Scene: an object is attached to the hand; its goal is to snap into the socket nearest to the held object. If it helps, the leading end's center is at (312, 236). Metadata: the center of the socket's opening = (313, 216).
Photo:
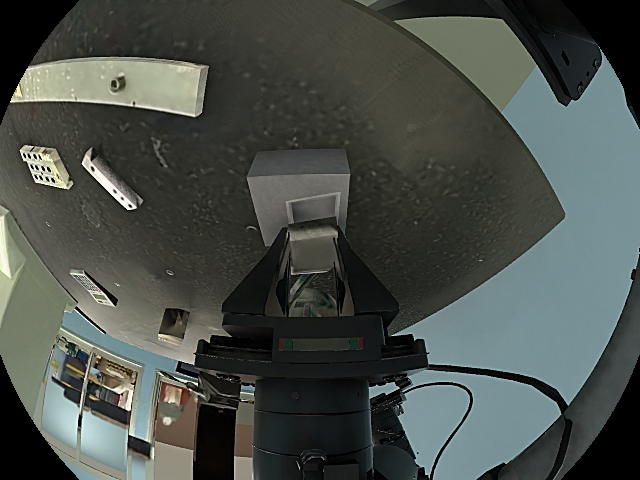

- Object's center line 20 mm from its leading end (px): (312, 258)
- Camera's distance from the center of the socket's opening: 18.1 cm
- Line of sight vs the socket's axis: 44°
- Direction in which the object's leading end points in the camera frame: [-0.01, -0.76, 0.65]
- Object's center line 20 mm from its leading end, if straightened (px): (312, 258)
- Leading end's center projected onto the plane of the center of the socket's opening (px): (312, 218)
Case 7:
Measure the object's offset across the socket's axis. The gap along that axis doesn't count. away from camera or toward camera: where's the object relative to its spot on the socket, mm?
away from camera, 2 mm
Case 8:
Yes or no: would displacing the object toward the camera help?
Yes
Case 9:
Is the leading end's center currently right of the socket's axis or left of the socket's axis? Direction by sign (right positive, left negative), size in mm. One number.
0
